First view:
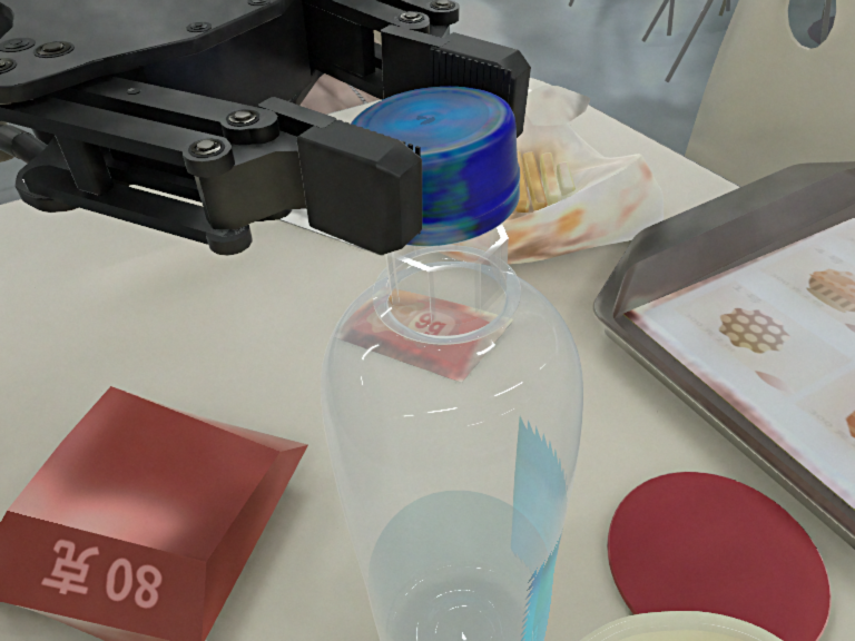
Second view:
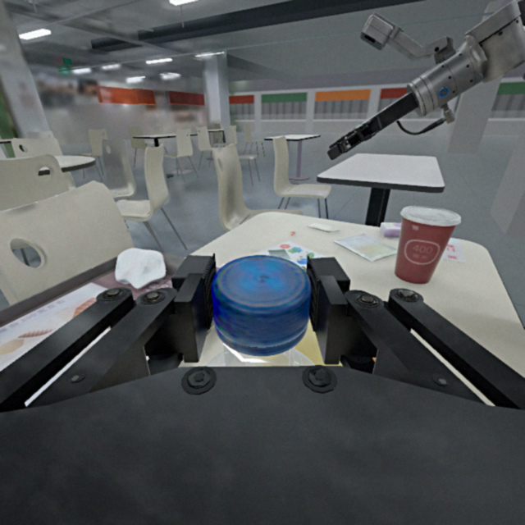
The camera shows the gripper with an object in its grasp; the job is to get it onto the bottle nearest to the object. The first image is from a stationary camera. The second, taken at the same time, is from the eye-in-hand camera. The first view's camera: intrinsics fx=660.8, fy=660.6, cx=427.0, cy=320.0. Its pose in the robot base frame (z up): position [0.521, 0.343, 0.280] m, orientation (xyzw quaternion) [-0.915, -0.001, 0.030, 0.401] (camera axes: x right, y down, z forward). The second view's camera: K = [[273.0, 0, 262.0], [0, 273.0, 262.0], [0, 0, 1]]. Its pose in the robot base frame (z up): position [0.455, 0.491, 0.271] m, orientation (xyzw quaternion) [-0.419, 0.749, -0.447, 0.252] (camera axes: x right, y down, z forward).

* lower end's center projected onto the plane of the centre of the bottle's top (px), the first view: (440, 232)
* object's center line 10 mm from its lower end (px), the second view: (261, 296)
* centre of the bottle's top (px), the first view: (443, 232)
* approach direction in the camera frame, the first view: [0.05, 0.73, 0.68]
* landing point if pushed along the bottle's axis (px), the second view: (261, 336)
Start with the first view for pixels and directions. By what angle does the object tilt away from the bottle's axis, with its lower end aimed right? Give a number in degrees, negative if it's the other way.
3.7
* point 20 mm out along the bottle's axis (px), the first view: (439, 142)
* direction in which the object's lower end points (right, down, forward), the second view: [-0.02, 0.85, 0.53]
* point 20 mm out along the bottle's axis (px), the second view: (259, 287)
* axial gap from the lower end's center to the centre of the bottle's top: 8 mm
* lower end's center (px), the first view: (439, 200)
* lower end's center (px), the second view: (260, 319)
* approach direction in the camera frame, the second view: [0.00, 0.88, 0.47]
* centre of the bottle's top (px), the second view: (260, 335)
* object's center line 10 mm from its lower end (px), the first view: (433, 154)
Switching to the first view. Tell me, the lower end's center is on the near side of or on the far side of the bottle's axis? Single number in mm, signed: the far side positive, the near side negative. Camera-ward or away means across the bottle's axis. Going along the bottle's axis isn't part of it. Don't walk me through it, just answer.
0
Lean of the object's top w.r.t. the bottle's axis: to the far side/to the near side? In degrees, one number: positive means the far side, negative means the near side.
1.2
